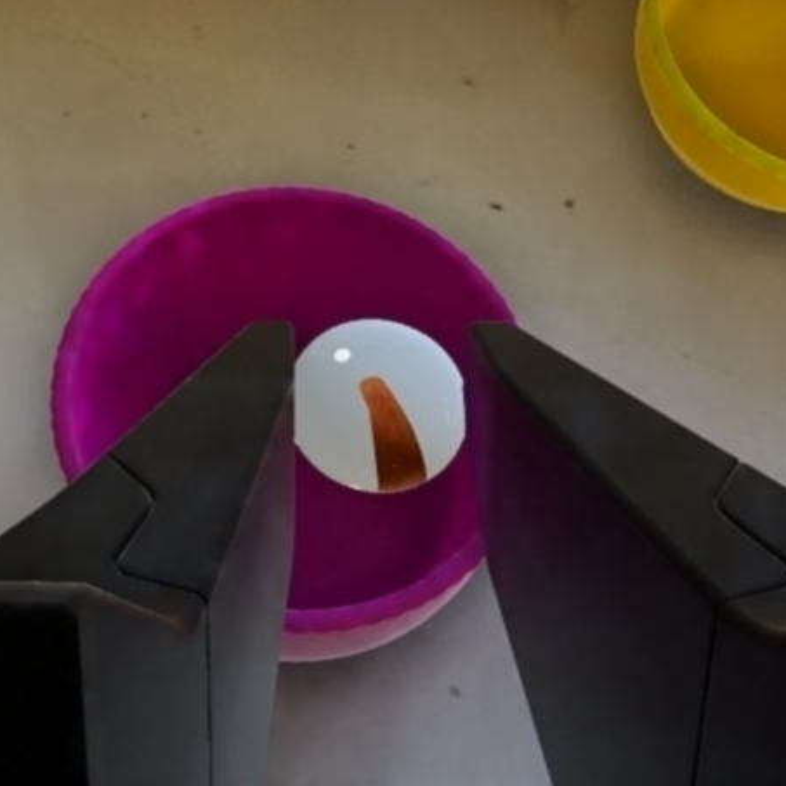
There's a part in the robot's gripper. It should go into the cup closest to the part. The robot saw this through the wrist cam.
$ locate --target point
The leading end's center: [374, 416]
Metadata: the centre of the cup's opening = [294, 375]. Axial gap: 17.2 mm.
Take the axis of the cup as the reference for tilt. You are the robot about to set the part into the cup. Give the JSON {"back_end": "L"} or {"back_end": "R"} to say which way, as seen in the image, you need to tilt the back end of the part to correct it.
{"back_end": "R"}
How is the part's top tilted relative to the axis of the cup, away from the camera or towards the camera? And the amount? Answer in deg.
0°
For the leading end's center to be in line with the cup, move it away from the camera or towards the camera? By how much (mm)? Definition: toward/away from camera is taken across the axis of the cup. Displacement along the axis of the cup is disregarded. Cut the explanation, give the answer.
12.7 mm away
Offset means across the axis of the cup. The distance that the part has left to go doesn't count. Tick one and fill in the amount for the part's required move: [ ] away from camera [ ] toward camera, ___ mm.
Away from camera, 12.7 mm
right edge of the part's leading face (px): [460, 428]
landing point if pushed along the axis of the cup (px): [360, 488]
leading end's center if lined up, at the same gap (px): [301, 297]
